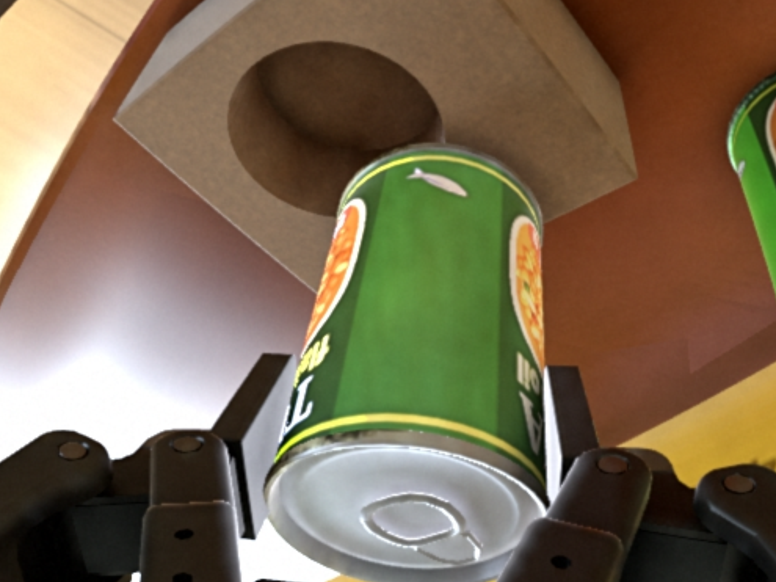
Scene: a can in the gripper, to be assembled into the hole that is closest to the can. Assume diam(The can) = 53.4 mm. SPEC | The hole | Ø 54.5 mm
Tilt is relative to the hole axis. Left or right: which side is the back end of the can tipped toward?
Left
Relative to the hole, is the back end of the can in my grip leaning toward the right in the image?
No
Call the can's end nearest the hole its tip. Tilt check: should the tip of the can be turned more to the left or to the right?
left
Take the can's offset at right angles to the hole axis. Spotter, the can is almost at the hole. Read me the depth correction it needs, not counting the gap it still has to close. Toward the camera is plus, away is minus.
+20.9 mm
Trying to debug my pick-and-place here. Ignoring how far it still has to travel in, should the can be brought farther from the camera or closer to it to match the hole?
Closer
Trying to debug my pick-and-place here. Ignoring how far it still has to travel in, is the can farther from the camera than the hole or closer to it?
Farther
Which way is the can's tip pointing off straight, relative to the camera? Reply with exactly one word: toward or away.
away
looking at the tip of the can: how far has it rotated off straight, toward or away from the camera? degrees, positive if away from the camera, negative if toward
+6°
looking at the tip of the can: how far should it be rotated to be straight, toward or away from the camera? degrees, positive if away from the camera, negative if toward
-6°
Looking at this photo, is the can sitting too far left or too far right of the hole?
It's sitting too far right.
